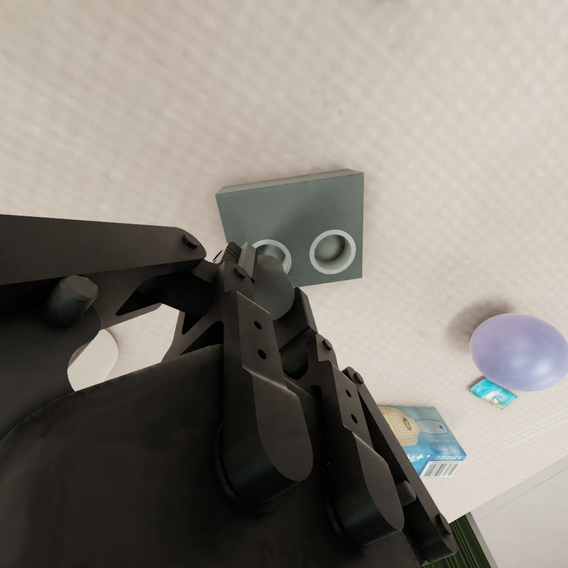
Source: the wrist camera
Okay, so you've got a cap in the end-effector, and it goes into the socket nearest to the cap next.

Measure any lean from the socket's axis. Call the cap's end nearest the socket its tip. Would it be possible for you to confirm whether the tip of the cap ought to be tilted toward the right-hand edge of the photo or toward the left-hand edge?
It ought to be tilted toward the left-hand edge.
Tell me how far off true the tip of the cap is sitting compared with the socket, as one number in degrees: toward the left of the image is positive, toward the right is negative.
-3°
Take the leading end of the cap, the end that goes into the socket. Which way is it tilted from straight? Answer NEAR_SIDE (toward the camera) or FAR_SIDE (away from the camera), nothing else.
NEAR_SIDE
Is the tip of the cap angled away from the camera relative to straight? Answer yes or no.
no
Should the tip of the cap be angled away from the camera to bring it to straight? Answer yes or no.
yes
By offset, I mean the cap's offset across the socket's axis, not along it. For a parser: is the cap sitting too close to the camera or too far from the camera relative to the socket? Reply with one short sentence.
It is too close to the camera.
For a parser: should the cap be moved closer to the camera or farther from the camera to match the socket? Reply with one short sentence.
It should be moved farther from the camera.
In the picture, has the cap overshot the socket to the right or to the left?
It has overshot to the left.
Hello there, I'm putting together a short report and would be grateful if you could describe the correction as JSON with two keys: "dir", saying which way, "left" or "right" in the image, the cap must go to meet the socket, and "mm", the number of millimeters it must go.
{"dir": "right", "mm": 1.7}
